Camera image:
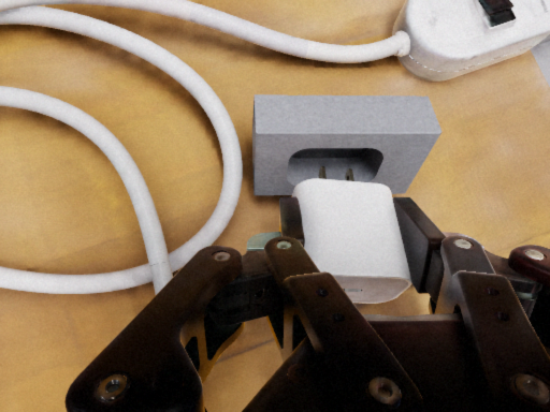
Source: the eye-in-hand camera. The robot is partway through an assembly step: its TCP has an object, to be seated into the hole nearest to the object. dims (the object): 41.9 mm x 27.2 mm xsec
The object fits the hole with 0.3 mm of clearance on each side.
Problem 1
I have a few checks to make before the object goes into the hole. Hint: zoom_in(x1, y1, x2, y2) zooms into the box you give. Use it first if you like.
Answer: zoom_in(190, 90, 450, 350)
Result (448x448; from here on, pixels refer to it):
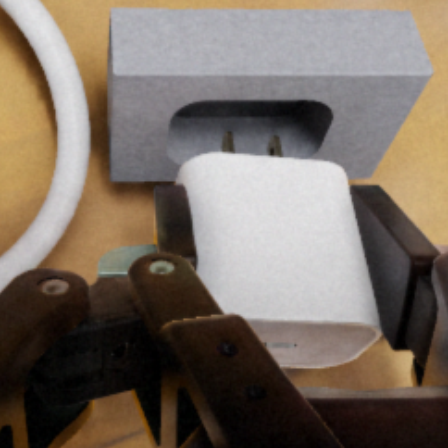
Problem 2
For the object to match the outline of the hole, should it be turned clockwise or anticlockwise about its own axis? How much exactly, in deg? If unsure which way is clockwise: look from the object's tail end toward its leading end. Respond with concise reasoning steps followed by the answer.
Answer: Across its leading end, its midline runs from (223, 135) to (275, 139)
Matched to the hole, that would run from (222, 137) to (275, 138)
So it's rolled about 6° clockwise
=> Anticlockwise, 6°
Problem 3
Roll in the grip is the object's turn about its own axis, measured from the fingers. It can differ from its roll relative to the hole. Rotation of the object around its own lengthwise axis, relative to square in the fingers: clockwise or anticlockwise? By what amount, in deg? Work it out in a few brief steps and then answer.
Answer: Across its leading end, its midline runs from (223, 135) to (275, 139)
Square in the fingers, that would run from (222, 137) to (276, 137)
So it's rolled about 8° clockwise
=> Clockwise, 8°
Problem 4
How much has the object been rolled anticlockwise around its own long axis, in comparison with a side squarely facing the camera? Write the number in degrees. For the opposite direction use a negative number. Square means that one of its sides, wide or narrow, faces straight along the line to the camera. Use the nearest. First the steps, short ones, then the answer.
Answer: Across its leading end, its midline runs from (223, 135) to (275, 139)
Square to the camera, that would run from (222, 141) to (276, 133)
So it's rolled about 21° clockwise
=> -21
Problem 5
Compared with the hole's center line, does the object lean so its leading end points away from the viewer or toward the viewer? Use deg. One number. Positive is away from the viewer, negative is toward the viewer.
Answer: +1
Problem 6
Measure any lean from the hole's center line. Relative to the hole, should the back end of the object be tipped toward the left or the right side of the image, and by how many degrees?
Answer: Toward the right side, 2 degrees
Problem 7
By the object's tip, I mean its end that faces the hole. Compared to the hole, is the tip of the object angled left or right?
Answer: Right.
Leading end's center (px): (249, 137)
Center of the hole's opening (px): (247, 135)
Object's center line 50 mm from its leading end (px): (273, 312)
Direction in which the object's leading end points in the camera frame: [-0.02, -0.83, 0.55]
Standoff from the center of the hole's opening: 0.4 mm
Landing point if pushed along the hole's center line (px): (249, 136)
